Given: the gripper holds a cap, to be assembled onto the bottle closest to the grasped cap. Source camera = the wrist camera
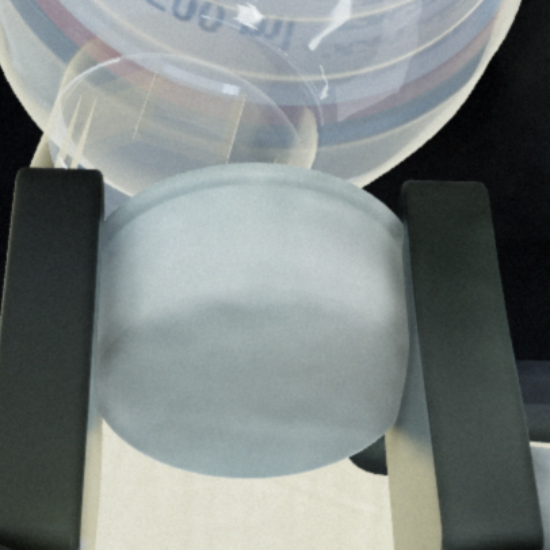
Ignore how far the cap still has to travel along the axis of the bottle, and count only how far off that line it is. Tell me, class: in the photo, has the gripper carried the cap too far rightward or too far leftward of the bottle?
It has carried it too far rightward.
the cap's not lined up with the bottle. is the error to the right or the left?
to the right
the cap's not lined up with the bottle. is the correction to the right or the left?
to the left
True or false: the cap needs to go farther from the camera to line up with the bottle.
True
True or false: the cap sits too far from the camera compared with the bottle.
False
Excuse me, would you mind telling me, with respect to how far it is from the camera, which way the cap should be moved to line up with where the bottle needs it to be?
Farther from the camera
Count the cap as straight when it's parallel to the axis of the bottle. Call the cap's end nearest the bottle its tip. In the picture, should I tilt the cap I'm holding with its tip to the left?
No
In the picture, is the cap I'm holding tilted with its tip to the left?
Yes
